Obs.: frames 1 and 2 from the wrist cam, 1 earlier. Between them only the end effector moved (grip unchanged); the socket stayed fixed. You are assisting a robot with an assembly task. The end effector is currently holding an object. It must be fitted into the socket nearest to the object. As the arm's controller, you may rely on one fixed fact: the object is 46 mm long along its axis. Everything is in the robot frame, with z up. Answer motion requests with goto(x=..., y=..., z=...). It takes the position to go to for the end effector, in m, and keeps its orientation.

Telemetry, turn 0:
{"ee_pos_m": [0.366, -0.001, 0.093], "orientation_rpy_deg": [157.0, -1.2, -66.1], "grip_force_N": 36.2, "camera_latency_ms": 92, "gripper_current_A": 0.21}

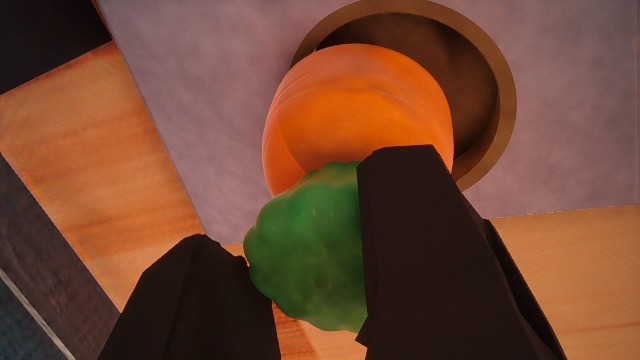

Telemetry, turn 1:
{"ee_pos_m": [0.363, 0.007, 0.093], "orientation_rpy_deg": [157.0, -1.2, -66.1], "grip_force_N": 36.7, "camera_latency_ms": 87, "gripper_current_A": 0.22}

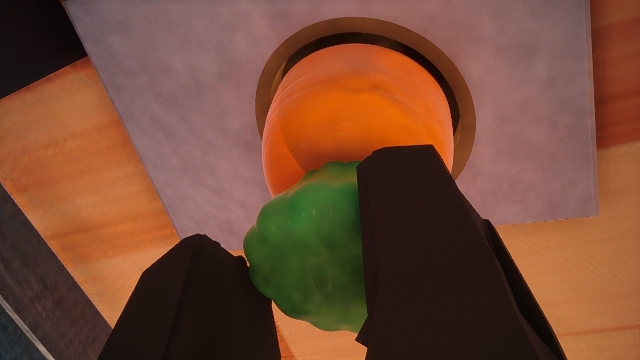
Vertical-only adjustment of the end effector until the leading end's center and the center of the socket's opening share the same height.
goto(x=0.363, y=0.007, z=0.090)
